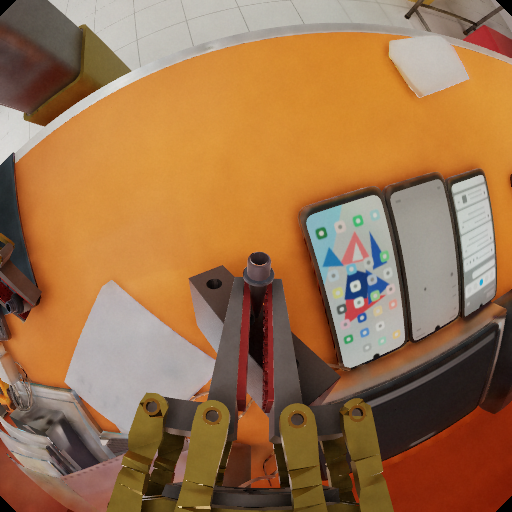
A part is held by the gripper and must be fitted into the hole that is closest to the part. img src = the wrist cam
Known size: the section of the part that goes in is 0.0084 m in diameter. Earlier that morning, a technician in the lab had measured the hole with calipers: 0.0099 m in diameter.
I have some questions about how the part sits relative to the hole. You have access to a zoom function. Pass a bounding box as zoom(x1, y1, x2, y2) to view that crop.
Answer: zoom(210, 260, 310, 360)
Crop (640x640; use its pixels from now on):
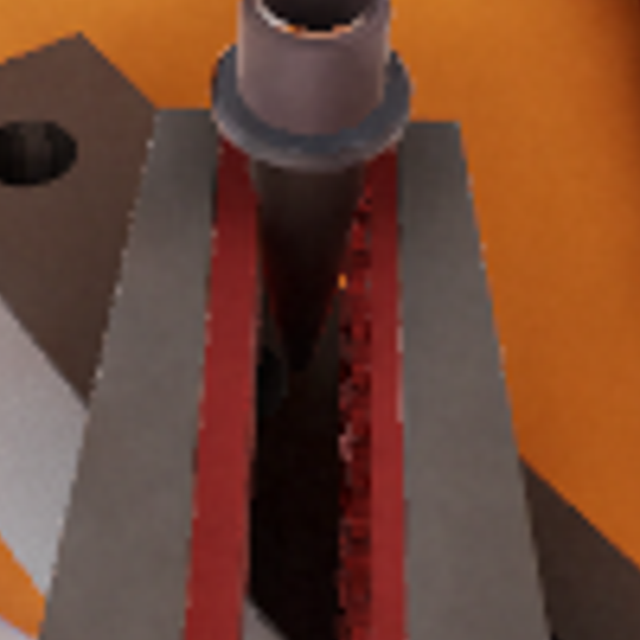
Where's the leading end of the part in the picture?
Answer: x=297, y=361
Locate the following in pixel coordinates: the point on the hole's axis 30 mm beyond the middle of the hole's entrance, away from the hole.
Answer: x=236, y=108
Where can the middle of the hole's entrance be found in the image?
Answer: x=230, y=380
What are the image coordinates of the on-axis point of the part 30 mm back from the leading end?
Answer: x=310, y=117
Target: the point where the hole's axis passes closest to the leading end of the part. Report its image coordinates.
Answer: x=230, y=361
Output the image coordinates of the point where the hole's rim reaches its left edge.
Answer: x=171, y=377
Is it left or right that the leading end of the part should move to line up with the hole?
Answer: left
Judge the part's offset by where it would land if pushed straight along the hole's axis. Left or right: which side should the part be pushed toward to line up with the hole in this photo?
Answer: left
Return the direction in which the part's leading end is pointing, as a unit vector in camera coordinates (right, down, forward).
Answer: [-0.03, 0.74, 0.67]
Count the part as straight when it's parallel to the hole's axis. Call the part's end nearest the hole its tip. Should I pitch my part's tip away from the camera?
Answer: No.
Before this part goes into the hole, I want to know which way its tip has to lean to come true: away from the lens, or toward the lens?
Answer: Toward the lens
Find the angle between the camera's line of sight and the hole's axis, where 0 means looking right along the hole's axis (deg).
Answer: 40°
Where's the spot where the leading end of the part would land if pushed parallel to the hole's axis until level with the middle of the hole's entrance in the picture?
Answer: x=296, y=380
